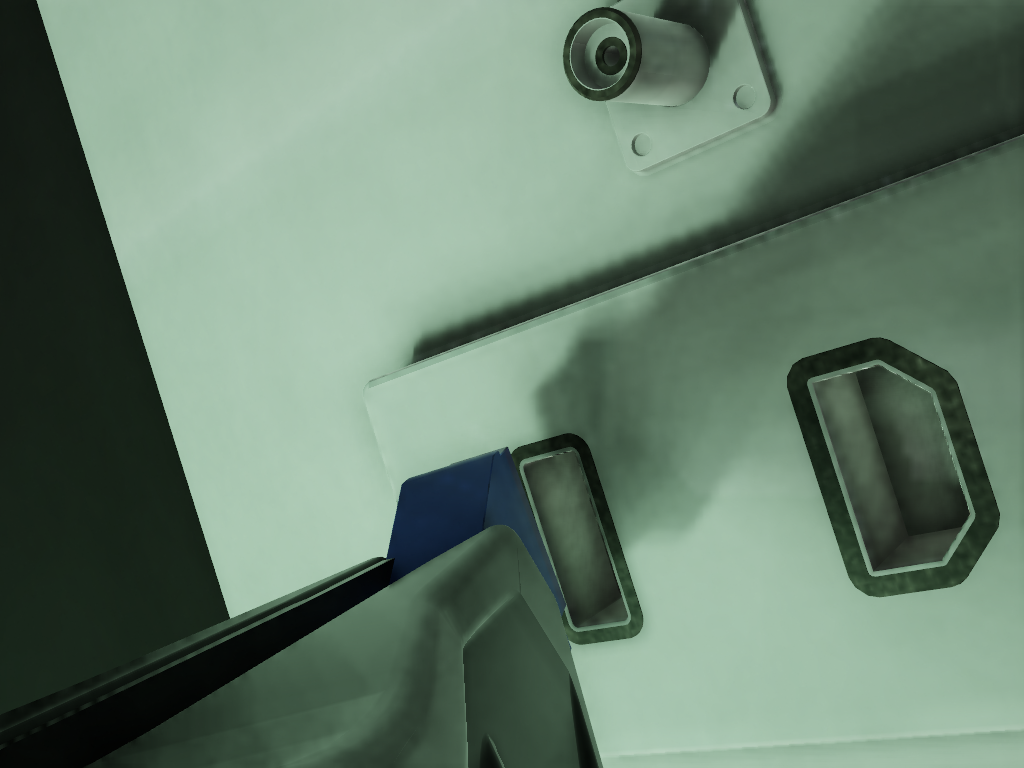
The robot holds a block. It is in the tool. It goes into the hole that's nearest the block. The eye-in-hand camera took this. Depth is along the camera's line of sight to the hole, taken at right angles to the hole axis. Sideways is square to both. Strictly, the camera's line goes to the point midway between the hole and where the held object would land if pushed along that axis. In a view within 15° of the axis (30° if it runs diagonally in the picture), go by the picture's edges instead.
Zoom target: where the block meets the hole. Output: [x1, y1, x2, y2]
[310, 310, 680, 680]
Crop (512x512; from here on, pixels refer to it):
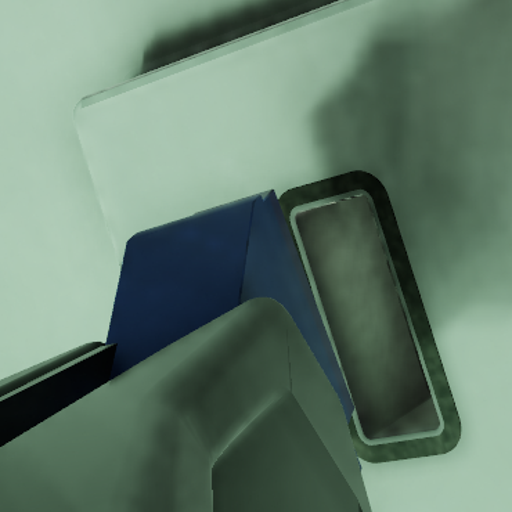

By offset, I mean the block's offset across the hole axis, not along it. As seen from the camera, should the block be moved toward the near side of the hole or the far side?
near

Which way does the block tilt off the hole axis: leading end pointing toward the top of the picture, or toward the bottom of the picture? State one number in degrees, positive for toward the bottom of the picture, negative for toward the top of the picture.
-11

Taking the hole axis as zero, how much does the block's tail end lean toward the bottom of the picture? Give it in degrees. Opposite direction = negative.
11

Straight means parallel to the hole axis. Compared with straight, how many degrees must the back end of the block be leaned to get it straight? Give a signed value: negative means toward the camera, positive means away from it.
+21°

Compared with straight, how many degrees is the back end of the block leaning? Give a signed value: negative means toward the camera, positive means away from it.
-21°
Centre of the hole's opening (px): [364, 318]
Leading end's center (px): [274, 311]
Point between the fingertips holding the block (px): [203, 372]
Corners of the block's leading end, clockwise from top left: [193, 213], [273, 187], [355, 408], [275, 431]
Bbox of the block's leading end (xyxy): [193, 187, 355, 431]
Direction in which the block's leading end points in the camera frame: [0.20, -0.16, 0.97]
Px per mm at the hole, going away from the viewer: 9.9
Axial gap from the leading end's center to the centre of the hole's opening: 9 mm
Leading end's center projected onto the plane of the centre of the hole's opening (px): [334, 282]
